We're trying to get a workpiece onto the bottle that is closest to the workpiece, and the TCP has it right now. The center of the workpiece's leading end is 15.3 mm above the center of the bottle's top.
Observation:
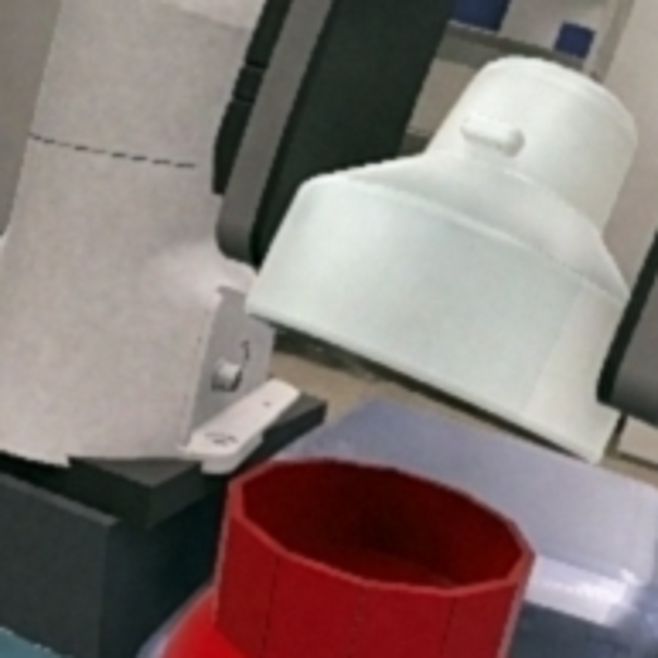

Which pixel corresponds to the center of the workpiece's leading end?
x=419, y=388

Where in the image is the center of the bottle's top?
x=382, y=517

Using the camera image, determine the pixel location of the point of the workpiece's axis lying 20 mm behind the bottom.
x=499, y=219

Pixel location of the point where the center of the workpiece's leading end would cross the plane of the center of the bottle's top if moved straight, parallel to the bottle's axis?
x=385, y=519

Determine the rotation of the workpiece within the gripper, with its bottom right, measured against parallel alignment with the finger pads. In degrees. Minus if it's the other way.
0

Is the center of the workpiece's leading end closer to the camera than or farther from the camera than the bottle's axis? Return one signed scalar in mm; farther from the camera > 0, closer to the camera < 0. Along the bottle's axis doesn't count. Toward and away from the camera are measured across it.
-0.2

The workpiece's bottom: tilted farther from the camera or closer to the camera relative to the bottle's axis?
Closer

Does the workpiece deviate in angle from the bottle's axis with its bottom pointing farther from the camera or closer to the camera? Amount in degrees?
16° closer

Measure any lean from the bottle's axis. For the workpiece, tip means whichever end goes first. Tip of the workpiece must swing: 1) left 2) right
2

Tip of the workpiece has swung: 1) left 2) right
1

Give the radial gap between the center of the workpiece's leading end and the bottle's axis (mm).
0.4
